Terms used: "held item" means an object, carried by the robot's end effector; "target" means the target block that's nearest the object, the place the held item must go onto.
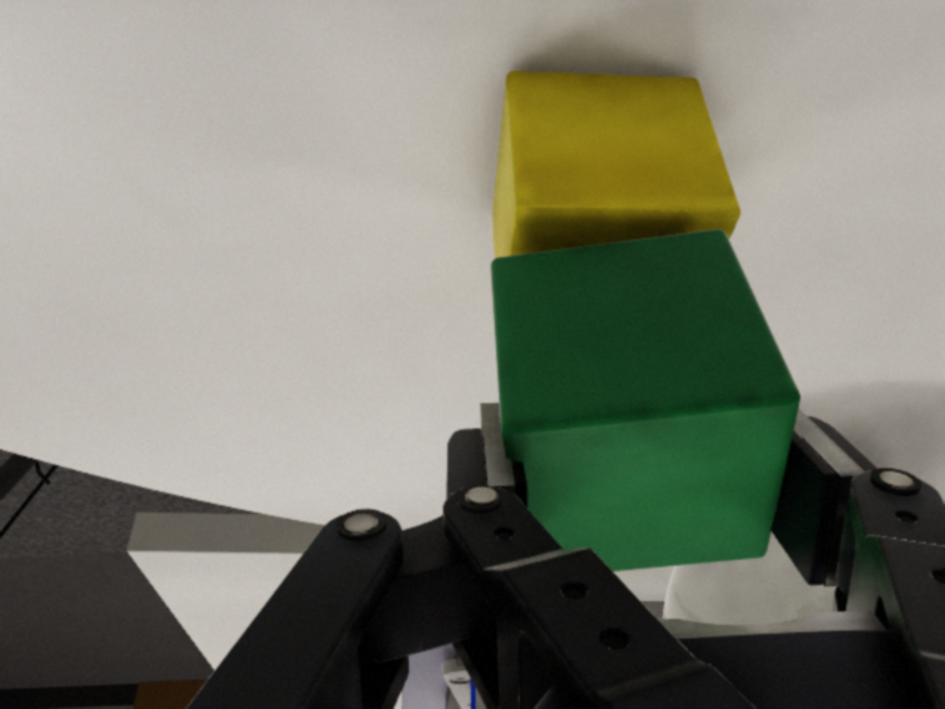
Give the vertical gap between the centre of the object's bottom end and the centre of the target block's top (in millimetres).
9.4
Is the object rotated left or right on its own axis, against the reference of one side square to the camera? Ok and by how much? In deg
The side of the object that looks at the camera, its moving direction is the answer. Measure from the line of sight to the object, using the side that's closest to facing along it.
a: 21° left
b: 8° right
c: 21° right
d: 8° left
b
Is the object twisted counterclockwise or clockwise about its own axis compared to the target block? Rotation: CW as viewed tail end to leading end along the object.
Counterclockwise
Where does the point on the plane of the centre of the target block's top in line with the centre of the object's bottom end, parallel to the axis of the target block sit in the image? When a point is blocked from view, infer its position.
(603, 296)
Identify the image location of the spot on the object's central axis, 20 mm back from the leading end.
(622, 388)
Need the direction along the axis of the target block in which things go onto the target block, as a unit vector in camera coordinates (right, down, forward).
[-0.02, -0.80, 0.59]
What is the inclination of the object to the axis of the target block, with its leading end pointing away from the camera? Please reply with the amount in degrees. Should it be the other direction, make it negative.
10
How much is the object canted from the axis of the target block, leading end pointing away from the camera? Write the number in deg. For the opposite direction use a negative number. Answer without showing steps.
10
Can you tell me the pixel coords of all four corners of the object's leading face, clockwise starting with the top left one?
(489, 254), (725, 224), (708, 387), (513, 409)
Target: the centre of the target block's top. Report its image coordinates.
(608, 287)
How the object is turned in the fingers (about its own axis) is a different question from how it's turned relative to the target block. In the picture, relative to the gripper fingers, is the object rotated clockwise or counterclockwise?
It's rotated counterclockwise.
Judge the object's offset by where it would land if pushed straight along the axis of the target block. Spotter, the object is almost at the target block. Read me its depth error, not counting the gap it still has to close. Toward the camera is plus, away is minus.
-3.1 mm
